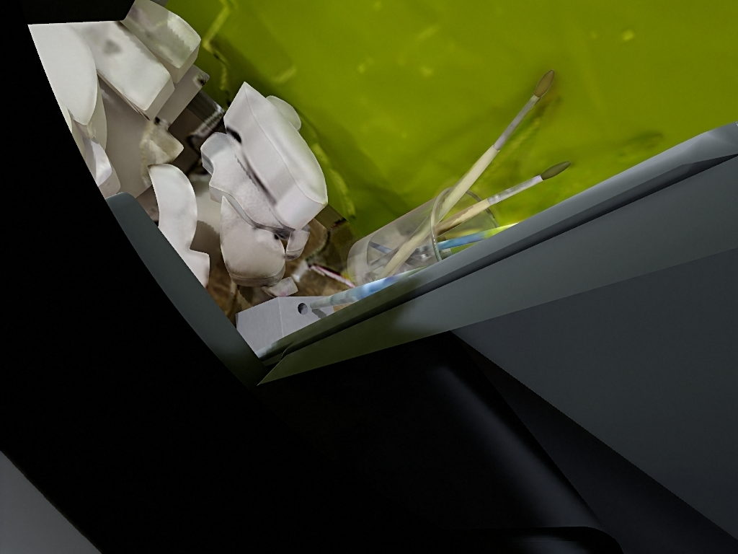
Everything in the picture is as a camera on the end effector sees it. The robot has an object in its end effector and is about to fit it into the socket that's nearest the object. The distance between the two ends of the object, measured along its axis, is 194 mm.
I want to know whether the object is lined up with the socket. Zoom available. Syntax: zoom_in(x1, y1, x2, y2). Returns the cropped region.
zoom_in(280, 240, 380, 340)
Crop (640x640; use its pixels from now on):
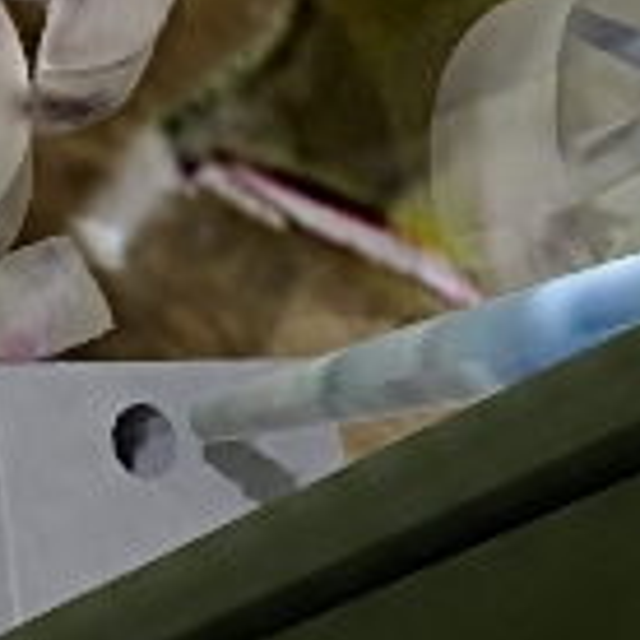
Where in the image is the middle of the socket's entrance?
[145, 441]
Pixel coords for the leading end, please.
[211, 420]
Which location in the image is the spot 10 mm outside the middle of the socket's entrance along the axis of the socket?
[218, 416]
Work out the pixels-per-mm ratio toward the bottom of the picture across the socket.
12.7
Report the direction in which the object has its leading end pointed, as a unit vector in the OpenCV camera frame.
[-0.44, 0.13, 0.89]
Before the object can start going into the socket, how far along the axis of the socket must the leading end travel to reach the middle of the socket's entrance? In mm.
3 mm
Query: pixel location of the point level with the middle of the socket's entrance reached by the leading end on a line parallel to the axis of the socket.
[186, 428]
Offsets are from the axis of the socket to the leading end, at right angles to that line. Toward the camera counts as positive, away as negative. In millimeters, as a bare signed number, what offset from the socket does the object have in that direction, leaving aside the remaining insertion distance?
-4
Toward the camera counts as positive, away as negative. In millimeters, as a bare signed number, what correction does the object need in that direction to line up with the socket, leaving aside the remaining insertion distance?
4
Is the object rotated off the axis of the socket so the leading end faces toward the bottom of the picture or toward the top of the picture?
Up
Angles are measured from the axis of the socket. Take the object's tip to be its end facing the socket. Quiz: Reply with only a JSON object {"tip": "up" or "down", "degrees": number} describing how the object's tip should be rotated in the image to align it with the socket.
{"tip": "down", "degrees": 2}
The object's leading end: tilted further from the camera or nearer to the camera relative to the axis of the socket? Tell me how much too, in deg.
17° further
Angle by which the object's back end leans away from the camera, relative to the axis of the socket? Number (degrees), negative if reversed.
-17
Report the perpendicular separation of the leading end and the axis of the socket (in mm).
4
